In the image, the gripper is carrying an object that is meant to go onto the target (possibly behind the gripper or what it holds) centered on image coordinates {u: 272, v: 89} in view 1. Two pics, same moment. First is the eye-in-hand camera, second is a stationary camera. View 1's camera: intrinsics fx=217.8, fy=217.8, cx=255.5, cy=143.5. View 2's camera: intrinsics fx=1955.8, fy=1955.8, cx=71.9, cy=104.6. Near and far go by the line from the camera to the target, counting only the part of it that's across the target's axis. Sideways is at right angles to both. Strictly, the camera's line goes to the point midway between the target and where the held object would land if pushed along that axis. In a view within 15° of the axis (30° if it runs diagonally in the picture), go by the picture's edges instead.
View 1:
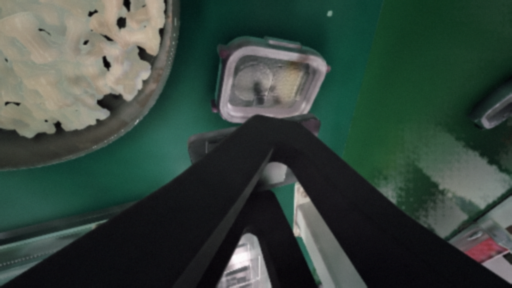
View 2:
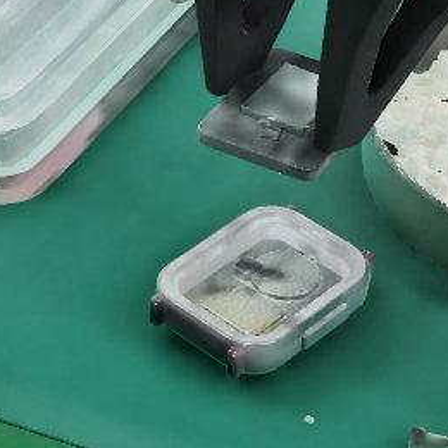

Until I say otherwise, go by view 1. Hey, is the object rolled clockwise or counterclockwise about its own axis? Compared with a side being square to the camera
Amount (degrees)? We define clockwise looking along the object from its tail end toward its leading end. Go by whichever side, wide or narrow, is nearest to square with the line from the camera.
Clockwise, 15°
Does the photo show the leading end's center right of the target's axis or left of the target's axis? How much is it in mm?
Left, 17 mm
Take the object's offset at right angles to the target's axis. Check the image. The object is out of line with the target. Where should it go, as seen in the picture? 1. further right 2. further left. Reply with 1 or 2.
1
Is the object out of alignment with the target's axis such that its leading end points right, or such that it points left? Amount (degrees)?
Left, 1°
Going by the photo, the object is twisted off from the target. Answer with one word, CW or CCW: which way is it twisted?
CCW
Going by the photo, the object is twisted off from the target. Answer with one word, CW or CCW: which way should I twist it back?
CW
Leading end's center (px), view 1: [255, 158]
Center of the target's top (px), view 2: [263, 276]
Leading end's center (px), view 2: [290, 117]
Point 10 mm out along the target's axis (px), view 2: [266, 242]
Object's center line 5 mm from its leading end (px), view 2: [291, 99]
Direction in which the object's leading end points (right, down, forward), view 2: [0.00, 0.80, 0.60]
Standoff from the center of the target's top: 32 mm
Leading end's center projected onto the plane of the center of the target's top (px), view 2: [281, 229]
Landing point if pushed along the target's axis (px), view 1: [234, 103]
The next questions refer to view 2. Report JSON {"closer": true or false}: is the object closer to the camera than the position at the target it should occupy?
{"closer": false}
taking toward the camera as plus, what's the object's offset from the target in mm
-17 mm
